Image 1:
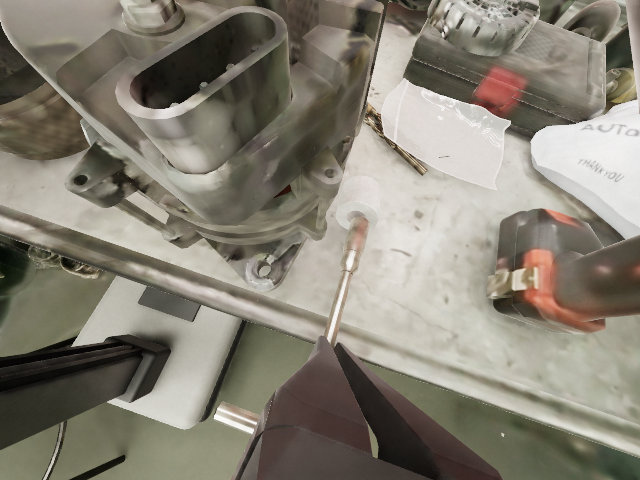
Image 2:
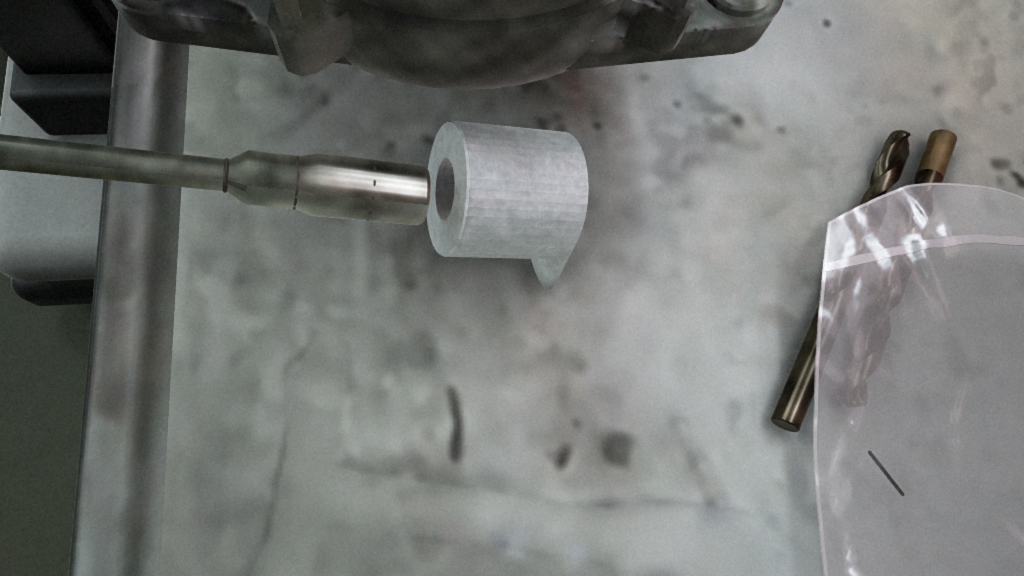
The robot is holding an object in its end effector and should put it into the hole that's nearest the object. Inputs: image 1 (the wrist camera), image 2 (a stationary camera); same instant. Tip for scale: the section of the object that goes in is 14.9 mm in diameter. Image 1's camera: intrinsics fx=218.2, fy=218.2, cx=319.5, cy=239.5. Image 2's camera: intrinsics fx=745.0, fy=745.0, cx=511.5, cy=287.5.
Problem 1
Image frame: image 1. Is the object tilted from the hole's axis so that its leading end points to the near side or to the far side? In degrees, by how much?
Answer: near side, 1 degree
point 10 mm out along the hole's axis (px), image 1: (354, 227)
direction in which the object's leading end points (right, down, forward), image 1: [0.30, -0.77, 0.56]
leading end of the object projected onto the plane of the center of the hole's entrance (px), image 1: (361, 216)
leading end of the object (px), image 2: (423, 195)
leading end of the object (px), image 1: (360, 222)
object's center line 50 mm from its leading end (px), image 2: (204, 173)
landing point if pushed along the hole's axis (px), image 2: (449, 197)
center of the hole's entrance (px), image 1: (356, 217)

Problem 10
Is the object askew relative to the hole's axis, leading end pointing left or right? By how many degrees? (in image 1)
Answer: right, 4 degrees

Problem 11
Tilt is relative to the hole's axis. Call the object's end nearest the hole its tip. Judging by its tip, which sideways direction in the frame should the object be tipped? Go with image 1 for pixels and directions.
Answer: Left
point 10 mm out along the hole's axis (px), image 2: (406, 186)
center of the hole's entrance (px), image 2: (444, 189)

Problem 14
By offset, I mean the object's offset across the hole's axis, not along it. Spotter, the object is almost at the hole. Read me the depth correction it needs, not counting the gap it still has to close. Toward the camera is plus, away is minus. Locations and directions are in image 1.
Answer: -2.5 mm
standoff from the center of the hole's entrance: 6.7 mm
